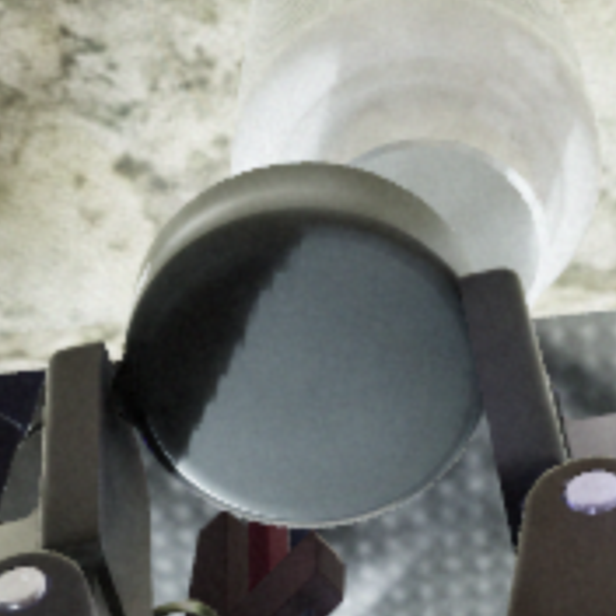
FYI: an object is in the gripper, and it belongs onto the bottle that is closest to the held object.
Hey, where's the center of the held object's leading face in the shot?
(306, 320)

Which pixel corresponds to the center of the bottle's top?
(421, 255)

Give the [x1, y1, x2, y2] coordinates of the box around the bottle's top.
[296, 139, 548, 364]

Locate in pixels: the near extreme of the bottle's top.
(421, 137)

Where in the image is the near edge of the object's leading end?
(299, 158)

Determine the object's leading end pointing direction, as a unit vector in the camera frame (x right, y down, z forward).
[0.03, -0.51, 0.86]

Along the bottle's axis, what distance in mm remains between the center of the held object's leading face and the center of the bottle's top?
20.2 mm

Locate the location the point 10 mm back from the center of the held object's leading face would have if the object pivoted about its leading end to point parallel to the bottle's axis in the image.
(304, 364)

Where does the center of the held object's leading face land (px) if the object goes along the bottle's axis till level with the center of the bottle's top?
(309, 242)

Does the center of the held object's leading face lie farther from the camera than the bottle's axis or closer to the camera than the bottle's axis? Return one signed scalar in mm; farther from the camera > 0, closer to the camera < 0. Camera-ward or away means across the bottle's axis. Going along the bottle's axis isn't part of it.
-2.3

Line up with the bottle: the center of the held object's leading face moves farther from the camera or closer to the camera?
farther
